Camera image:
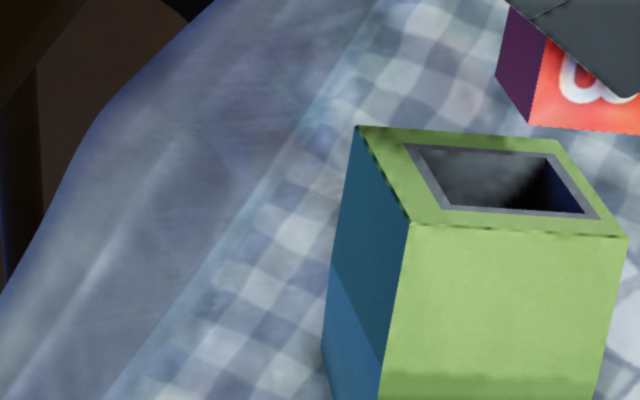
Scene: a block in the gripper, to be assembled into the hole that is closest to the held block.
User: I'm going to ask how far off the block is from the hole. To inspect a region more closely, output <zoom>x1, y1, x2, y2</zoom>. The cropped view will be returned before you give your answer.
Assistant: <zoom>260, 0, 640, 380</zoom>
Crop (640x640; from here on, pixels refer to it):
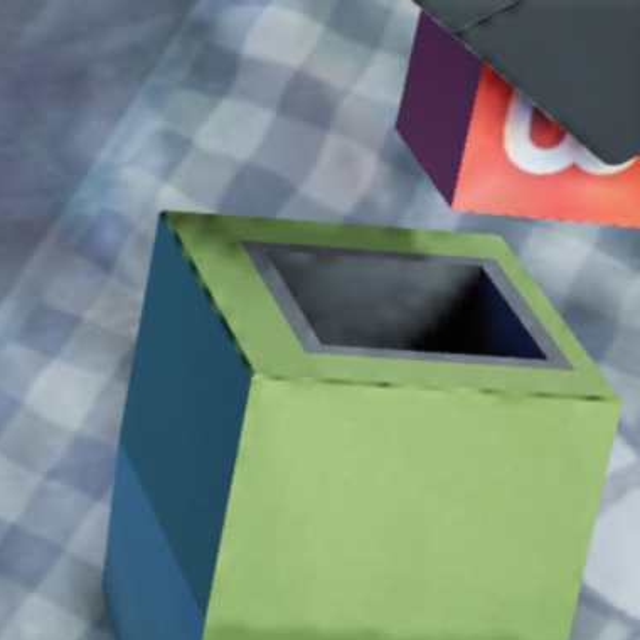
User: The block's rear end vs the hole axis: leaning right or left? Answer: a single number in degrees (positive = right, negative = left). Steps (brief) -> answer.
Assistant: Leading end at (525, 178)
10 mm back along its center line: (540, 110)
If it were straight, that would be at (539, 110)
The difference has a component of 0.9 px right
At about 7.37 px/mm, that's 0.9 / 7.37 = 0.1 mm
Its rear end leans asin(0.1 / 10) = 1° that way, so its leading end points left
Final answer: 1
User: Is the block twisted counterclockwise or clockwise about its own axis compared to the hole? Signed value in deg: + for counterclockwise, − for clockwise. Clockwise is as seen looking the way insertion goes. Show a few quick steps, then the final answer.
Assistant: Across its leading end, its midline runs from (422, 168) to (626, 188)
Matched to the hole, that would run from (422, 169) to (626, 187)
So it's rolled about 1° clockwise
Final answer: -1
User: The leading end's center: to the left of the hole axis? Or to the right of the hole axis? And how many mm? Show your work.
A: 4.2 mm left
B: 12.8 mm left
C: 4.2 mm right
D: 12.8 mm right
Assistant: Leading end at (525, 178), hole at (403, 304)
Gap along the axis ≈ 21.4 mm
Pushed straight in, it lands at (494, 320)
Its miss has a component of 92.3 px right
Scale that way ≈ 7.21 px/mm
Offset = 92.3 / 7.21 = 12.8 mm
Final answer: D
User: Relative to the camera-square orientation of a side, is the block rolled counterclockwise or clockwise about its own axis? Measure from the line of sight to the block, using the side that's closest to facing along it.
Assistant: Counterclockwise
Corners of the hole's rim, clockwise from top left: (264, 250), (481, 265), (548, 360), (321, 344)
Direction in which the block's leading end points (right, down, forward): [-0.17, 0.91, 0.38]
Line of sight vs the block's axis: 71 degrees
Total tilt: 1 degree
